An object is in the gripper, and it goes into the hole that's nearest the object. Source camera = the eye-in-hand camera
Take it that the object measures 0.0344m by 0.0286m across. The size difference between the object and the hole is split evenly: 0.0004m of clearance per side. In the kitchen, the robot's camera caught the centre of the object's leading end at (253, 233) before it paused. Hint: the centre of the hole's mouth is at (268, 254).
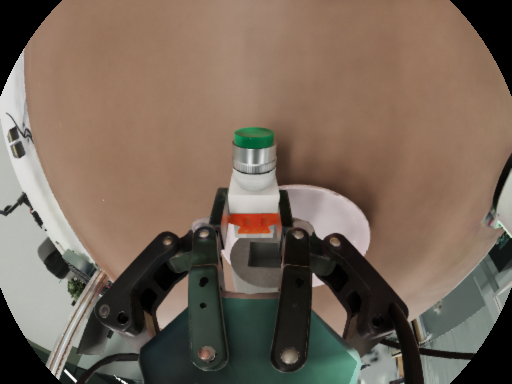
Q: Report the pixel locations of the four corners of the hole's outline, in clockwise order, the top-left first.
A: (250, 241), (286, 243), (287, 268), (247, 266)
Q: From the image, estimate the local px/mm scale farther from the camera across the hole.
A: 0.8
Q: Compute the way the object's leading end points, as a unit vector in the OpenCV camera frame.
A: [-0.01, 0.83, 0.56]
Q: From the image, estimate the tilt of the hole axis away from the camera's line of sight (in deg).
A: 38
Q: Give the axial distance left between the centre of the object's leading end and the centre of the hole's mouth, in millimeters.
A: 28.9
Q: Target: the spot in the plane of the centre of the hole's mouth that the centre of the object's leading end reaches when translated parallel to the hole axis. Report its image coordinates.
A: (253, 254)
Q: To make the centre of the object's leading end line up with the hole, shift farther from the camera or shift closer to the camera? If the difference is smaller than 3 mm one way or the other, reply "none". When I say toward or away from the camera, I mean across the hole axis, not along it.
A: none
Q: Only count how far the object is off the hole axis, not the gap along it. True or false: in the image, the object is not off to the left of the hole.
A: False
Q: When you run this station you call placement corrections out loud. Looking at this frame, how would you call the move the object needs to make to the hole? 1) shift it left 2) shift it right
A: 2
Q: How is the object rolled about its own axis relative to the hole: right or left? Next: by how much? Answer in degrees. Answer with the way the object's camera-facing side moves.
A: 5° right
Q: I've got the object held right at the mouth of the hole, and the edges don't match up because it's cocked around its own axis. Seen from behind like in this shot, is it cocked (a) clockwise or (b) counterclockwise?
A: b
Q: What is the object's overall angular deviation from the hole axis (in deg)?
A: 1
